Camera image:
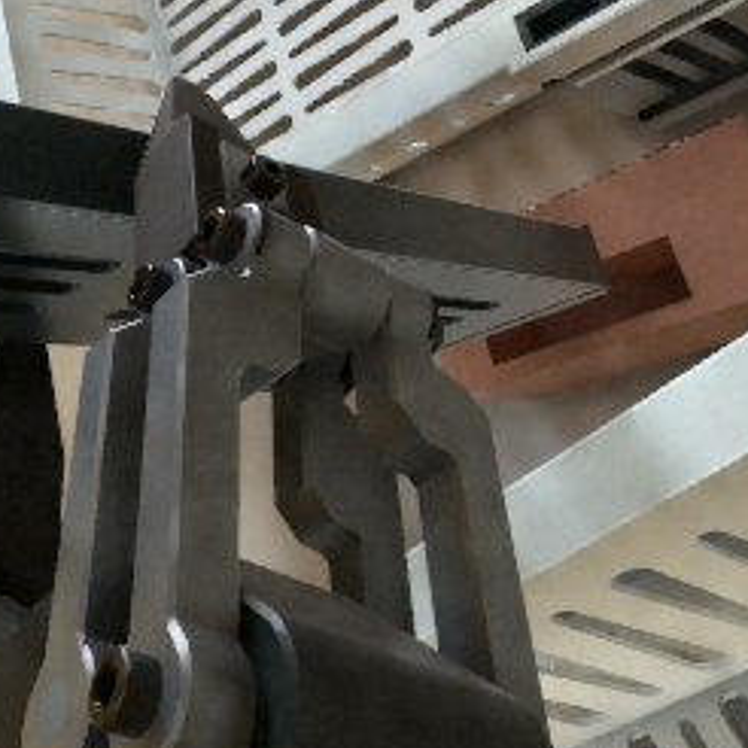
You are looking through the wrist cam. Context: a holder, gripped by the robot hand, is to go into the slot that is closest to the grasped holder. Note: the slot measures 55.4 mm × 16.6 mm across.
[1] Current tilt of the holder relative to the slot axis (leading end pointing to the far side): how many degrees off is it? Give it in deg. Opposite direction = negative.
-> 1
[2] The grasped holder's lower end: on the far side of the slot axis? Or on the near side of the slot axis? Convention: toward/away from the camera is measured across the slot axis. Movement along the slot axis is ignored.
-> far side
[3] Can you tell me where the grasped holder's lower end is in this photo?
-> (532, 301)
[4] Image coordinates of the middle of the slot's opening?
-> (575, 304)
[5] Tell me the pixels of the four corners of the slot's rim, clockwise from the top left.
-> (475, 309), (667, 234), (692, 297), (493, 365)
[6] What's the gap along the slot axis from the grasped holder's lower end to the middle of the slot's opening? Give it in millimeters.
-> 16.6 mm
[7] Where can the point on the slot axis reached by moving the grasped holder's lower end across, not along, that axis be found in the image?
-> (543, 299)
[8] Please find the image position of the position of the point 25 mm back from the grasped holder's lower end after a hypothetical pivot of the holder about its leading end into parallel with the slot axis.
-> (478, 294)
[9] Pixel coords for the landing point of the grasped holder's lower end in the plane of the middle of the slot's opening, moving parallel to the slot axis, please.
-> (564, 305)
